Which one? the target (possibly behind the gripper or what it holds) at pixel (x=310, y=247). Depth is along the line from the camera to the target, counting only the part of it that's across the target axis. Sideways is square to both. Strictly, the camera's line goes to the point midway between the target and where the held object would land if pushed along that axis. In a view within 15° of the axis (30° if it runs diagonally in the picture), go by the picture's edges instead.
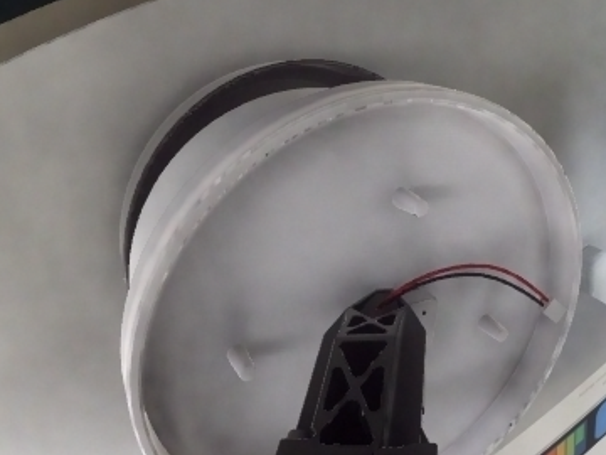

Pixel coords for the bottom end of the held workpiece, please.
x=308, y=267
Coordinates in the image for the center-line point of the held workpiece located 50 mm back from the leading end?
x=362, y=322
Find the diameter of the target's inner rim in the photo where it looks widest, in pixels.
353 px
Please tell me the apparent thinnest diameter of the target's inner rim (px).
305 px
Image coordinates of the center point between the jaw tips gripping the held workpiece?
x=389, y=351
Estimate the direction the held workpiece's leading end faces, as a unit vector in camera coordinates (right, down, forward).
[-0.40, -0.44, 0.81]
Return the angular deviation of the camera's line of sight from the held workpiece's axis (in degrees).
33°
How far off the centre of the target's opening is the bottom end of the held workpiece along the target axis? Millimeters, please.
23 mm
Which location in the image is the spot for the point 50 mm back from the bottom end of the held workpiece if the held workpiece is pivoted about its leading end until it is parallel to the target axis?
x=367, y=316
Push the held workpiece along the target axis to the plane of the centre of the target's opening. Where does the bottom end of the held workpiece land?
x=287, y=249
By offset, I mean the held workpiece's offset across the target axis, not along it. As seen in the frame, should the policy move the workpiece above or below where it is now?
Above
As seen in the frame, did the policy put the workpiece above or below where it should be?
Below
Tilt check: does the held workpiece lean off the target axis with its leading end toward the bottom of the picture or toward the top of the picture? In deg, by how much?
Up, 3°
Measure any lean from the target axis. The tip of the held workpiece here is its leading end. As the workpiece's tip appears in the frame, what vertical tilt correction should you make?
Tip tilted down
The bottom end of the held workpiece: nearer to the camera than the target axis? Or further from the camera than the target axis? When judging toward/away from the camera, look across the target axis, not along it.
Nearer
